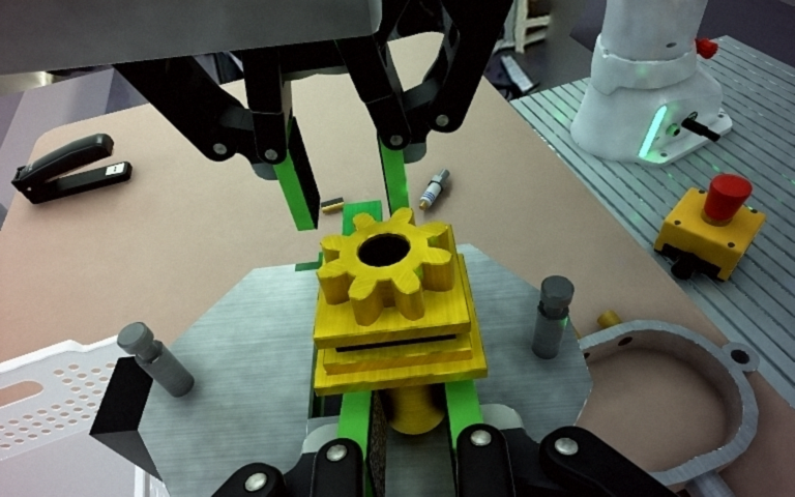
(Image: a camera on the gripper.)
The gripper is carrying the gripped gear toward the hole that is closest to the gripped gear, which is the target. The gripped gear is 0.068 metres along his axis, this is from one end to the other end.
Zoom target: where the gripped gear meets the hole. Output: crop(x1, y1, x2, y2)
crop(300, 77, 720, 497)
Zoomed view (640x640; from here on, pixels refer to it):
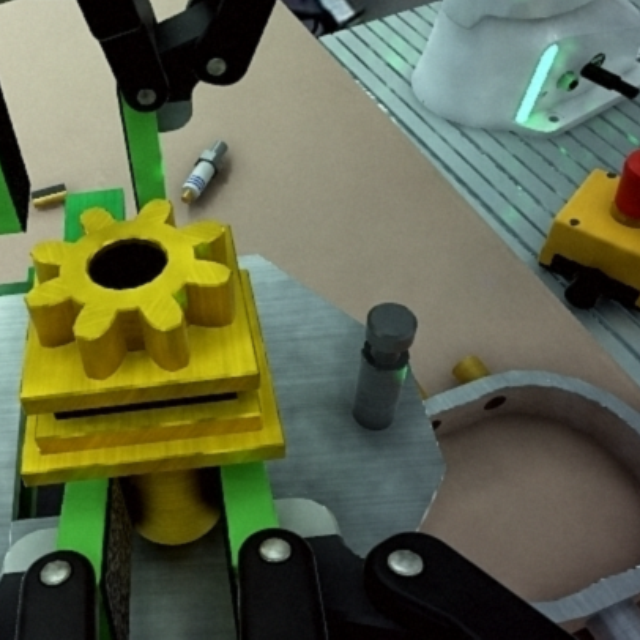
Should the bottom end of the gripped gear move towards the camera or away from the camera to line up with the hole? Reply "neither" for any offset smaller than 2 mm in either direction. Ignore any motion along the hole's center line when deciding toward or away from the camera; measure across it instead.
away
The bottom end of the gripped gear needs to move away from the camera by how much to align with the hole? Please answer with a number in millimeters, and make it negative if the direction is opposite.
25
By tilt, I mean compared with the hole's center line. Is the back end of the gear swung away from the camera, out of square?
Yes
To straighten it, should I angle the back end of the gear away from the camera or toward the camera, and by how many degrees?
Toward the camera, 7 degrees
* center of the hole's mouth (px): [90, 441]
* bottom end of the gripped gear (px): [174, 497]
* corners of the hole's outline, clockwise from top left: [22, 386], [159, 372], [168, 505], [12, 520]
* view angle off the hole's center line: 31°
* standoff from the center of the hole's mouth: 9 mm
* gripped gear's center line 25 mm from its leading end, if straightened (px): [162, 441]
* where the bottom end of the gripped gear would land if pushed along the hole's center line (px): [178, 515]
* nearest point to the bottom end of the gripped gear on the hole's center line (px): [83, 422]
